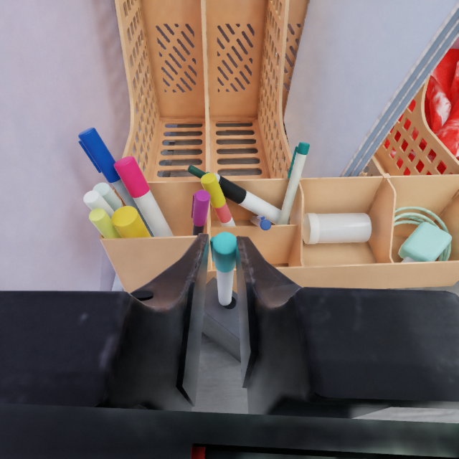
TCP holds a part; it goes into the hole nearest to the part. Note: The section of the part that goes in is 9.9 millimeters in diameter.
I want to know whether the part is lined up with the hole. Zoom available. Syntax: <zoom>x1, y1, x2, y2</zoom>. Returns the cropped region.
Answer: <zoom>170, 240, 270, 340</zoom>
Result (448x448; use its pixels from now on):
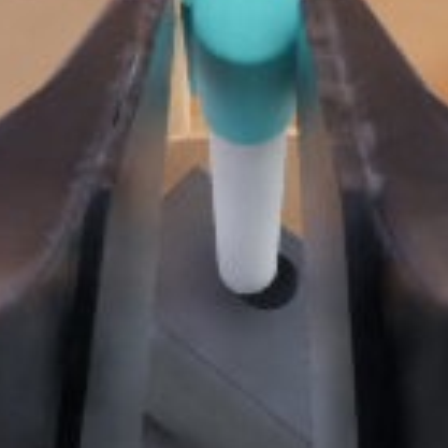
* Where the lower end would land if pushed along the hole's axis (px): (247, 278)
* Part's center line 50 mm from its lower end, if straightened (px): (248, 99)
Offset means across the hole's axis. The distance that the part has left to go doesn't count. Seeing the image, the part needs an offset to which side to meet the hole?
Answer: The right
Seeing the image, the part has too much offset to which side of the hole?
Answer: The left
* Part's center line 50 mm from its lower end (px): (247, 178)
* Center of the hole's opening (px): (266, 280)
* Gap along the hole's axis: 4.2 mm
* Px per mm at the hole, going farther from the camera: 5.2
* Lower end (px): (247, 266)
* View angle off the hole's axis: 28 degrees
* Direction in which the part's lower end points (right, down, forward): [-0.01, 0.45, 0.89]
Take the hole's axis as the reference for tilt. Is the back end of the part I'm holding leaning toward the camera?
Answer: Yes.
